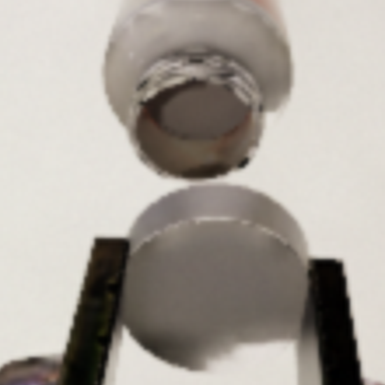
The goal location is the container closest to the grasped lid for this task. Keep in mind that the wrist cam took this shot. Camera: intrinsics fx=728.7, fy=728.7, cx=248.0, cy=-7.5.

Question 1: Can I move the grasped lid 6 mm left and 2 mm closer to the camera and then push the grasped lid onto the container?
No. Swing the grasped lid's tail end 5° farther from the camera, pivoting on its leading end. Then make that move, and push it straight on.
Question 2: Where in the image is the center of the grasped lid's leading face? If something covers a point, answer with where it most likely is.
(216, 260)
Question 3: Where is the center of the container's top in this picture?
(195, 133)
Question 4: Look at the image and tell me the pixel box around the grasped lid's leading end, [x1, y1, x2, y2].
[122, 182, 309, 332]
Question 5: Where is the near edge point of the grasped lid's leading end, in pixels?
(219, 182)
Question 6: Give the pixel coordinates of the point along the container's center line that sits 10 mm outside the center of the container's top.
(194, 157)
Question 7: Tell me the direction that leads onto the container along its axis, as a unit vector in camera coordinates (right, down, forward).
[-0.03, -0.43, 0.90]
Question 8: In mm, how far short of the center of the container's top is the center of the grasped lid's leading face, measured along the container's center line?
41 mm
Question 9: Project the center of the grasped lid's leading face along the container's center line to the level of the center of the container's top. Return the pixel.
(217, 141)
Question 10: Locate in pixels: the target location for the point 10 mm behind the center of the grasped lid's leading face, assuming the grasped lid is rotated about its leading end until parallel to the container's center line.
(215, 298)
